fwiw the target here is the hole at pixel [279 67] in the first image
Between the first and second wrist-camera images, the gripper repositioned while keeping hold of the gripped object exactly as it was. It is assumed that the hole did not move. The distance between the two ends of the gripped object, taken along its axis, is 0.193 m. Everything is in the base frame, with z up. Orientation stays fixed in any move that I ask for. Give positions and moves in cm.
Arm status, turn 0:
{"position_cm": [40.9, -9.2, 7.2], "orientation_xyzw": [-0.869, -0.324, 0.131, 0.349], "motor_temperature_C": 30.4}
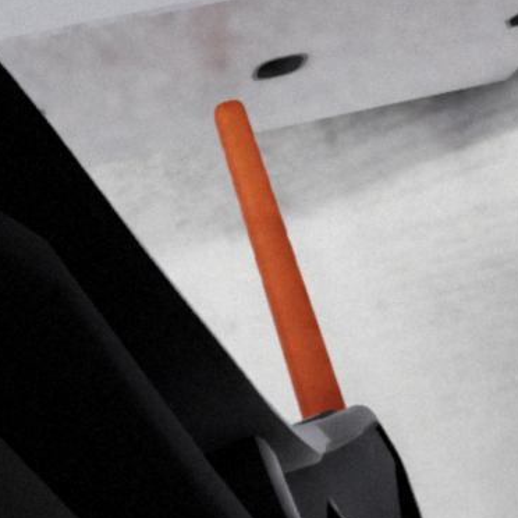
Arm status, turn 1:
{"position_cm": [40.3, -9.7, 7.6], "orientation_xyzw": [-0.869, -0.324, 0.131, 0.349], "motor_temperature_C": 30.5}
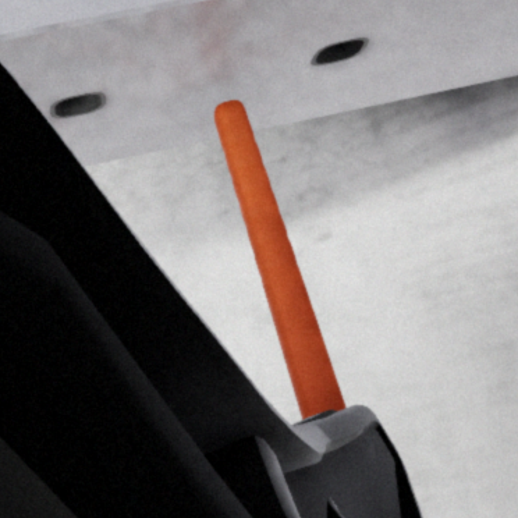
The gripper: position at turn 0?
[40.9, -9.2, 7.2]
